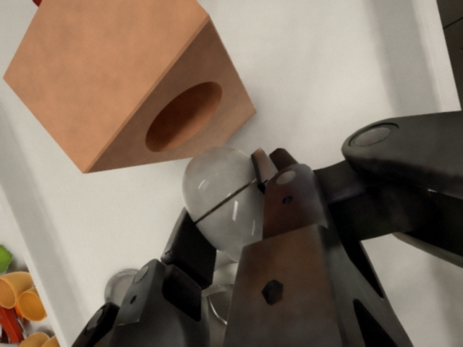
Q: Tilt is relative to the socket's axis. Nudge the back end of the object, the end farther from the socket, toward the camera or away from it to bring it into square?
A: Away from it

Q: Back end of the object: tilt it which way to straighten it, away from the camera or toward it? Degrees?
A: Away from the camera, 3°

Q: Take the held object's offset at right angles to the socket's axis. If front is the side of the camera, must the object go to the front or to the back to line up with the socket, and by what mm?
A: To the front, 10.3 mm.

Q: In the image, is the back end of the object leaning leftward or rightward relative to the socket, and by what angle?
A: Leftward, 5°

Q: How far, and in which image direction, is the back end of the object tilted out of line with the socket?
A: 5° to the left

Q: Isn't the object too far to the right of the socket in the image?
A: No

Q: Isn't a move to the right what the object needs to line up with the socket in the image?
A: Yes

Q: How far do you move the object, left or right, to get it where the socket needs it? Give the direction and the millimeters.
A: 6.0 mm right
